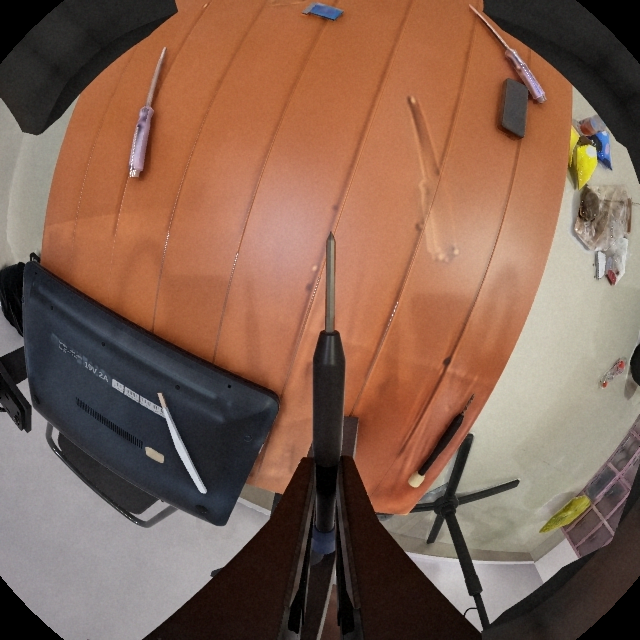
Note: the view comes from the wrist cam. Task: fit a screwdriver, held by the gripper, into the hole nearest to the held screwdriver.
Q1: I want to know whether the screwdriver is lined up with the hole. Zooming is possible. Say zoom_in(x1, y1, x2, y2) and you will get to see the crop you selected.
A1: zoom_in(290, 480, 390, 580)
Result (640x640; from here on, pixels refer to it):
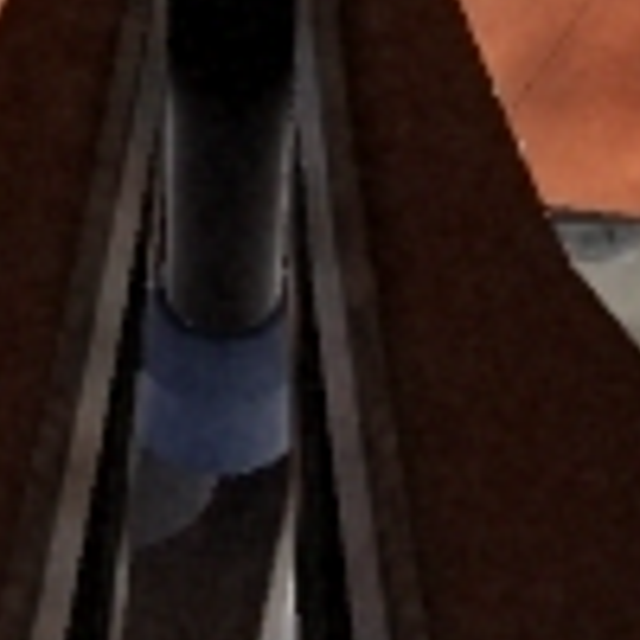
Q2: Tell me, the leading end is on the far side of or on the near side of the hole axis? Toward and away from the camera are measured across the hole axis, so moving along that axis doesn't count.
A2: far side
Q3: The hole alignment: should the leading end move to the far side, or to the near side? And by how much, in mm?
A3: near side, 2.2 mm
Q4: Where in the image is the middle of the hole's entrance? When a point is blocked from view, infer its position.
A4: [116, 468]
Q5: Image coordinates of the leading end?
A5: [218, 415]
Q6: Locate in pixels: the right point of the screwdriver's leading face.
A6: [304, 412]
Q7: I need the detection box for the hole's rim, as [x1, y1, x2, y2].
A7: [16, 389, 217, 550]
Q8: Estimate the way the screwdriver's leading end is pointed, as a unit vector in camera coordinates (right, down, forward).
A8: [-0.01, 0.97, 0.26]
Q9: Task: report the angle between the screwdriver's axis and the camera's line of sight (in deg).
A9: 29°
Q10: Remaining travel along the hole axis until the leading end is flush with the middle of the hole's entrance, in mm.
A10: 4.8 mm
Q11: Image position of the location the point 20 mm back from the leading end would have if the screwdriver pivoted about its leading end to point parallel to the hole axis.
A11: [221, 281]
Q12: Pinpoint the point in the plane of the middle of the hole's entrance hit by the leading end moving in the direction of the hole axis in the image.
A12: [217, 442]
